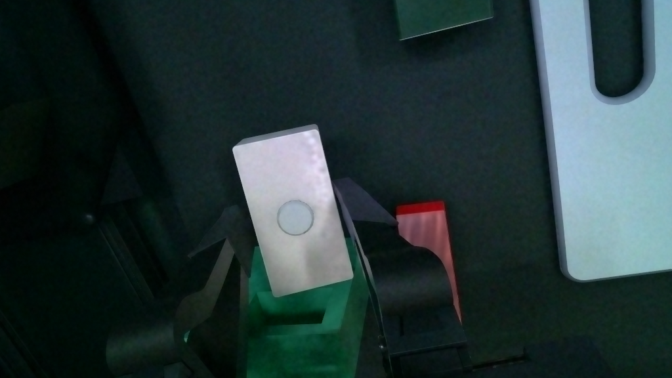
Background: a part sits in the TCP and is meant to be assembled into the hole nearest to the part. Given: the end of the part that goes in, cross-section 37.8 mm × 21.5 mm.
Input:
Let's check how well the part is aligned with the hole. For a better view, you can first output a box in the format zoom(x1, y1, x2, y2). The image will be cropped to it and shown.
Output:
zoom(150, 48, 480, 378)
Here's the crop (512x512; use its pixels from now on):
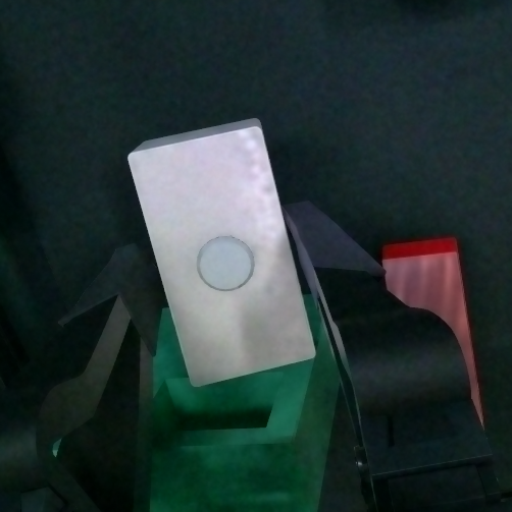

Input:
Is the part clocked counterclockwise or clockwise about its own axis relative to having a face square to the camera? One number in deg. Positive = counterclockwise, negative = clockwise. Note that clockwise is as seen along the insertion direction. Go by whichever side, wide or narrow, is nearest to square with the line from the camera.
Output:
-6

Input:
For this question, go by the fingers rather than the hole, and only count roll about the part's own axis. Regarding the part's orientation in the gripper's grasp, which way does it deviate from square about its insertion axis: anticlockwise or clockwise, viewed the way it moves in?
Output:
Anticlockwise

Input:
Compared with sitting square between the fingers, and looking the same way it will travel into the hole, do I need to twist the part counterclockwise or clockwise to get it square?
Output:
clockwise

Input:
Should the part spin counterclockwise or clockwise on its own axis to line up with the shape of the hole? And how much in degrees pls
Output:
clockwise, 16 deg

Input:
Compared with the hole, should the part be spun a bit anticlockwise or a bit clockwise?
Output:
clockwise

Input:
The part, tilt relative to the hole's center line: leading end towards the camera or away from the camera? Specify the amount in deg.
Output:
towards, 4 deg
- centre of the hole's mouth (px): [211, 401]
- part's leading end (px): [253, 357]
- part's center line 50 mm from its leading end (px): [216, 204]
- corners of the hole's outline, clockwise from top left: [165, 379], [283, 371], [266, 427], [132, 432]
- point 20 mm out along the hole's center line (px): [194, 347]
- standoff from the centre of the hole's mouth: 11.4 mm
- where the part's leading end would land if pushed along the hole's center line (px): [261, 387]
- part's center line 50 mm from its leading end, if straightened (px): [213, 209]
